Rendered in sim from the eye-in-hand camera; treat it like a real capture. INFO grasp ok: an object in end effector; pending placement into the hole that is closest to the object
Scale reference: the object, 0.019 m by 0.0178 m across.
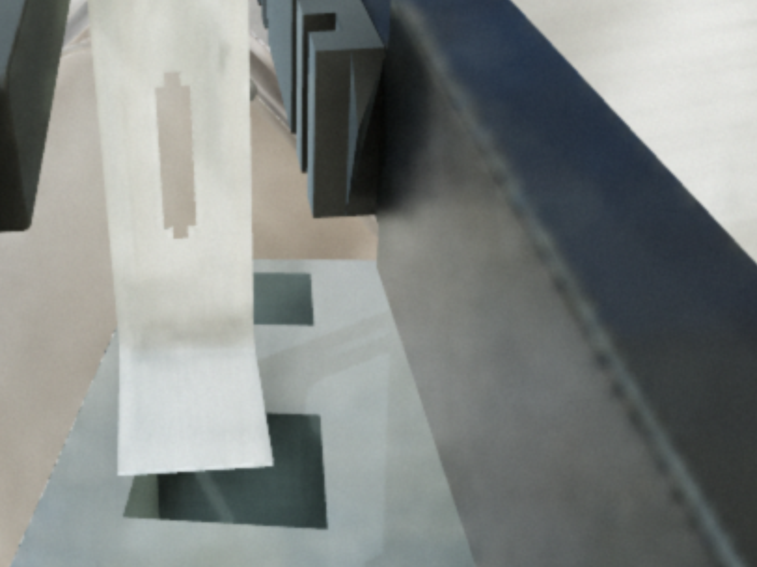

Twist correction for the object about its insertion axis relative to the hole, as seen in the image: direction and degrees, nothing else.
clockwise 9°
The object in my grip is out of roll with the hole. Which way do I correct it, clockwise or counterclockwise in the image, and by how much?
Clockwise, by 9°.
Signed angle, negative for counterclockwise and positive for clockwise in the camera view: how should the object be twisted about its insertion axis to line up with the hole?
9°
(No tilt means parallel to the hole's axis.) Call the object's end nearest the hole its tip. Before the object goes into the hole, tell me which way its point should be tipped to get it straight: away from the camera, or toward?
Toward
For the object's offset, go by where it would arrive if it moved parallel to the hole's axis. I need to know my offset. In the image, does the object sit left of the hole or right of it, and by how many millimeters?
Left of it, 4.7 mm
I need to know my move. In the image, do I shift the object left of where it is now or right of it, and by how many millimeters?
Right of it, 4.7 mm
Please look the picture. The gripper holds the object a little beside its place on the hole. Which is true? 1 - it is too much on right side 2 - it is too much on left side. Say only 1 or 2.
2
